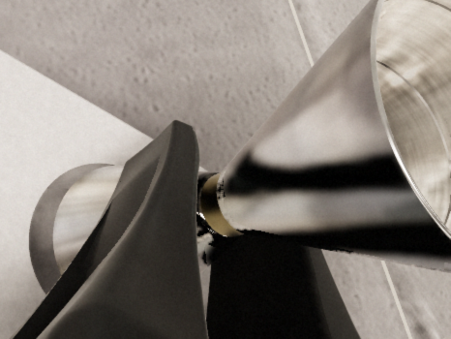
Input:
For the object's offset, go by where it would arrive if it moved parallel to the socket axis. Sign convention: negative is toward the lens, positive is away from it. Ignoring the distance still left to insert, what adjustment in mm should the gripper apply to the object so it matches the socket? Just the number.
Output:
-4.4
